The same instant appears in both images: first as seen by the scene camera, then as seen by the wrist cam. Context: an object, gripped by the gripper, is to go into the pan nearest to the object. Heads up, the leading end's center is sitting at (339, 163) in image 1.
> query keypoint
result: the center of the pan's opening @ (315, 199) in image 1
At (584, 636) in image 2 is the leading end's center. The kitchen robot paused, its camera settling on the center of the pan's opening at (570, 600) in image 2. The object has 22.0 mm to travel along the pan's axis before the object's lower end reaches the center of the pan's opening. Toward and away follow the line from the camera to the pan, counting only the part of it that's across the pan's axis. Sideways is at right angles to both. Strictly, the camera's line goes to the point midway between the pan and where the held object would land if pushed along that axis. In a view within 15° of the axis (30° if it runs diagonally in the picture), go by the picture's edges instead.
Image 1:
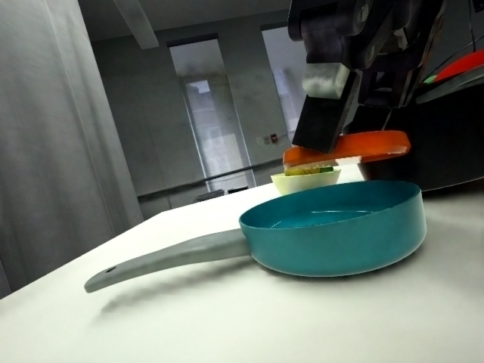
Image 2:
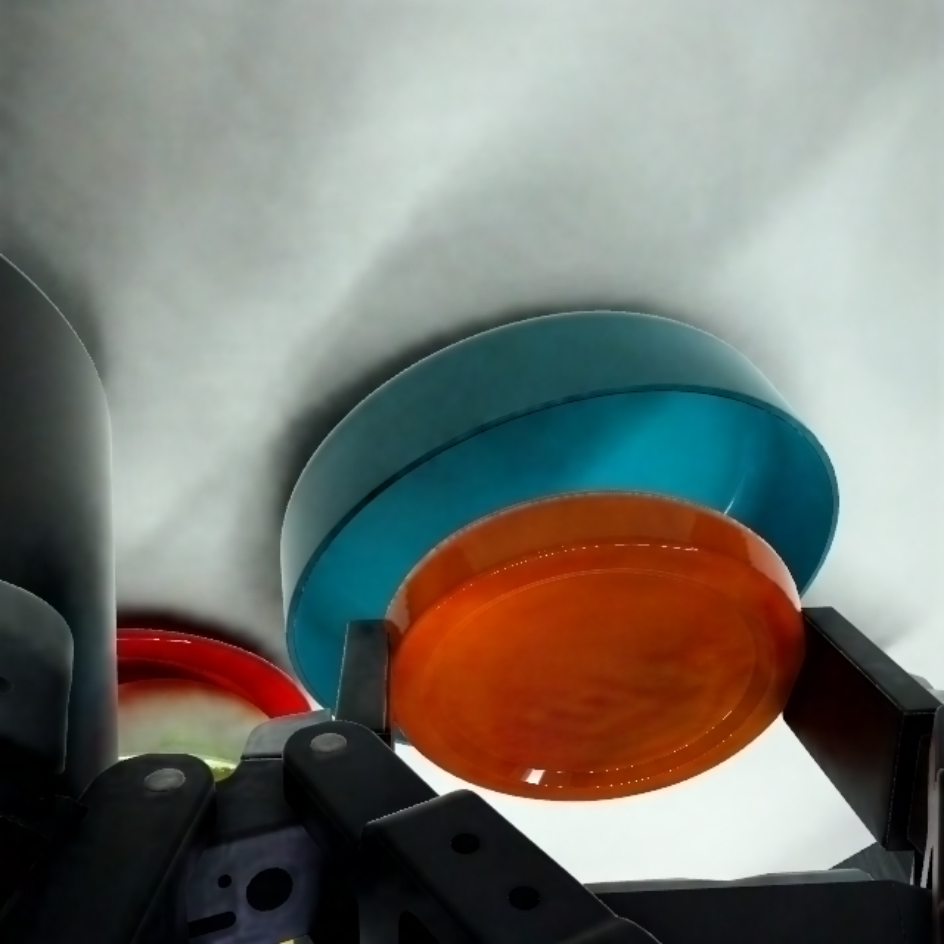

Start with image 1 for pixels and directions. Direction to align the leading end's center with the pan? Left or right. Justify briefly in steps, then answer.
Leading end at (339, 163), pan at (315, 199)
Gap along the axis ≈ 22.0 mm
Pushed straight in, it lands at (347, 195)
Its miss has a component of 31.7 px right
Scale that way ≈ 1.57 px/mm
Offset = 31.7 / 1.57 = 20.2 mm
Answer: left
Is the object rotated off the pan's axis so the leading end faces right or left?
left
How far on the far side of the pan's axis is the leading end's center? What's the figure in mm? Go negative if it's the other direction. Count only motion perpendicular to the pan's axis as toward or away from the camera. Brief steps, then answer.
Image 1: leading end at (339, 163), pan at (315, 199)
Image 2: leading end at (584, 636), pan at (570, 600)
Let g be the gap along the axis, d the offset away from image 1's camera, and s the offset to the right in image 1
s ≈ 20.2 mm
In image 1 it looks 20.9 mm out along the axis: 0.98 g + 0.2 d - 0.01 s = 20.9
In image 2 it looks 0.1 mm across the axis (right is positive): -1.0 d - 0.08 s = 0.1
Solving: g = 21.9 mm, d = -1.7 mm
Answer: -1.7
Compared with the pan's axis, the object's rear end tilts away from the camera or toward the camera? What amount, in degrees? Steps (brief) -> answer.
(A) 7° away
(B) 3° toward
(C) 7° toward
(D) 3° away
If it were straight, the object would be seen about 87° from end-on
It's seen about 94° from end-on
Its rear end leans 94 - 87 = 7° away from the camera, so its leading end points toward the camera
Answer: A
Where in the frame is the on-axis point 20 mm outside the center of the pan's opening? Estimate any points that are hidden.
(309, 172)
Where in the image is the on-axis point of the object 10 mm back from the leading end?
(337, 148)
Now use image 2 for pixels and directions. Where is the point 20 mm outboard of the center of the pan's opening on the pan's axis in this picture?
(600, 682)
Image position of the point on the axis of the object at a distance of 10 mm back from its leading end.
(593, 684)
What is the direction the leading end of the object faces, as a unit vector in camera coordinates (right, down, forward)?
[-0.07, -0.66, 0.75]
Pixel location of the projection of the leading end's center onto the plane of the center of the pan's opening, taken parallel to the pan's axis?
(548, 542)
